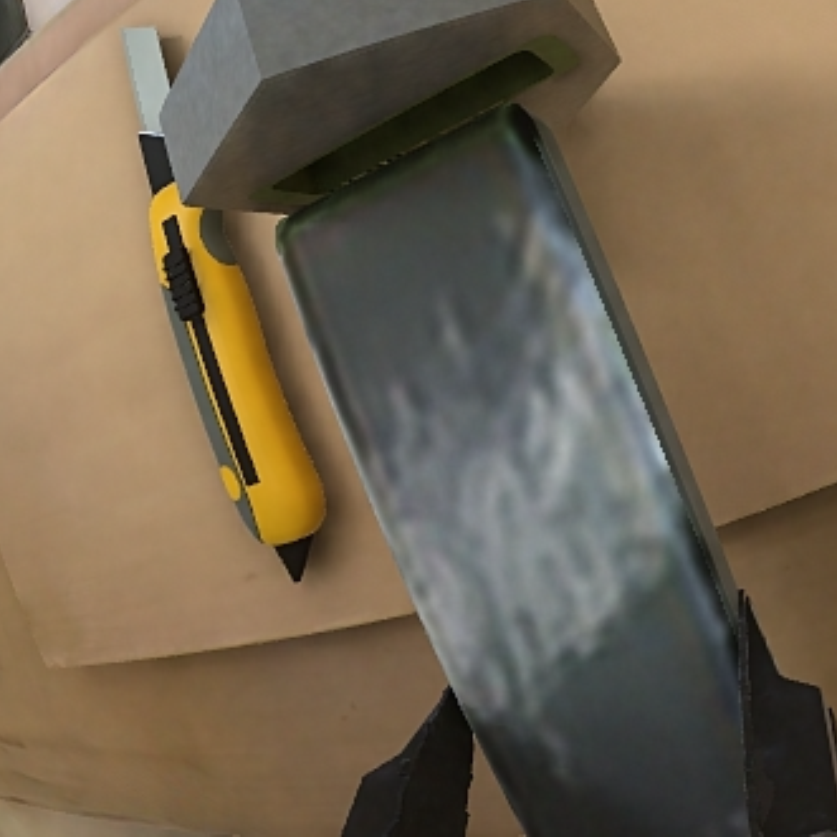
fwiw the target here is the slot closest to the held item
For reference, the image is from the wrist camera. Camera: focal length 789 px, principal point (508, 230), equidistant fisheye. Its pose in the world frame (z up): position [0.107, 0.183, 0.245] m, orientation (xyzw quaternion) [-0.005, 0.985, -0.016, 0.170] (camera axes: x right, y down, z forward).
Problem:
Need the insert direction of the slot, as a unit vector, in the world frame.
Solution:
[0.40, -0.92, 0.00]
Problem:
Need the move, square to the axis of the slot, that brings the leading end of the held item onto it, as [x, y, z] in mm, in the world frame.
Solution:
[-4.8, -2.1, 2.2]
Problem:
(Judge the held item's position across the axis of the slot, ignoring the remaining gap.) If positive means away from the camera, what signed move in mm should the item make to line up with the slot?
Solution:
-4 mm
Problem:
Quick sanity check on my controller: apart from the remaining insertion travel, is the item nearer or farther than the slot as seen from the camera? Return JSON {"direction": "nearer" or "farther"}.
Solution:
{"direction": "farther"}
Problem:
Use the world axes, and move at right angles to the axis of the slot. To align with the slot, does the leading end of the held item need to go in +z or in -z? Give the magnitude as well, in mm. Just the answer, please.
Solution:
+z, 2 mm
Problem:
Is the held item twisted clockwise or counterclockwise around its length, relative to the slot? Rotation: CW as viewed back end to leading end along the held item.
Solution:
clockwise
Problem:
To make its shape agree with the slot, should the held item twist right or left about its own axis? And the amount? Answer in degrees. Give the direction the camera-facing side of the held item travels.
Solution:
left, 2 degrees
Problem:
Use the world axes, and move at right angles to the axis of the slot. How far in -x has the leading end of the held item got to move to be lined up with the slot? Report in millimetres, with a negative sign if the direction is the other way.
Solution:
5
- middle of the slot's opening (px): (410, 129)
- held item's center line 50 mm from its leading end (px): (494, 404)
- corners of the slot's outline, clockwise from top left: (266, 188), (525, 47), (558, 72), (320, 195)
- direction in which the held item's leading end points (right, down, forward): [-0.37, -0.92, 0.16]
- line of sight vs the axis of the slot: 71 degrees
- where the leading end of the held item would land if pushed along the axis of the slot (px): (393, 142)
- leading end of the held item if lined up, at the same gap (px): (419, 155)
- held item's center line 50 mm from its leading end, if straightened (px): (493, 404)
